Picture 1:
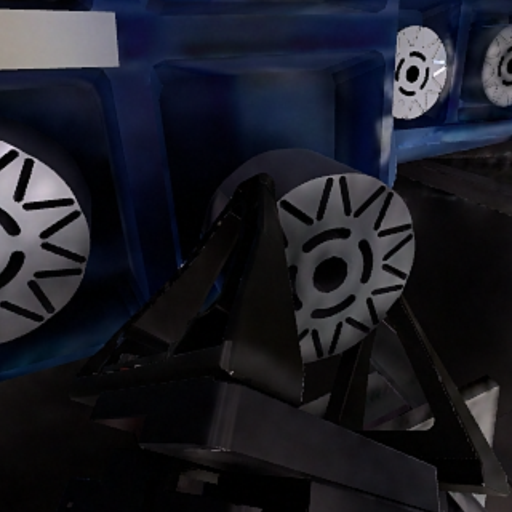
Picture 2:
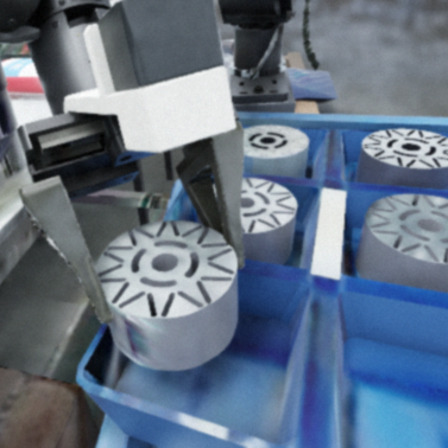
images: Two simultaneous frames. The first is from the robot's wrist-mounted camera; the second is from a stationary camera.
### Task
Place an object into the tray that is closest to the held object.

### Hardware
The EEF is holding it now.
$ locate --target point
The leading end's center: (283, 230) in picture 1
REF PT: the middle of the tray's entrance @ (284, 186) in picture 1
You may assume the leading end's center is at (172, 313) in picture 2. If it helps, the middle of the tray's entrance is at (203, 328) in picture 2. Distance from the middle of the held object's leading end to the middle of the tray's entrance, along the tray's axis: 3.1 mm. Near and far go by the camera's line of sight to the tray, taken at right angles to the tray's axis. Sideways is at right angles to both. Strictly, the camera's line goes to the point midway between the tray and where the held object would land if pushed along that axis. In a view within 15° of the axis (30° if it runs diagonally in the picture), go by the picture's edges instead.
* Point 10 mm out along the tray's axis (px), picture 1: (294, 193)
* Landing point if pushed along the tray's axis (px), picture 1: (281, 228)

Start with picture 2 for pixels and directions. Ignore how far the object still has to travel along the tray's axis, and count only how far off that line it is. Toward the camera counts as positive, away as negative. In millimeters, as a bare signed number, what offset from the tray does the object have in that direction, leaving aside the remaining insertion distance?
-9.5
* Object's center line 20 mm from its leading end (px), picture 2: (168, 289)

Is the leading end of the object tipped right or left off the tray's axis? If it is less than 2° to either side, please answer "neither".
neither
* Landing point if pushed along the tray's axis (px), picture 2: (172, 317)
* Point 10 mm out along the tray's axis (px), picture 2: (202, 316)
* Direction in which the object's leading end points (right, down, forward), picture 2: [0.14, 0.81, 0.56]
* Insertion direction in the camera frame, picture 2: [0.13, 0.81, 0.57]
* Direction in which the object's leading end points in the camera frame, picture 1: [-0.39, -0.33, 0.86]
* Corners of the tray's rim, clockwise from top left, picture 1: (145, 60), (386, 48), (375, 269), (185, 322)
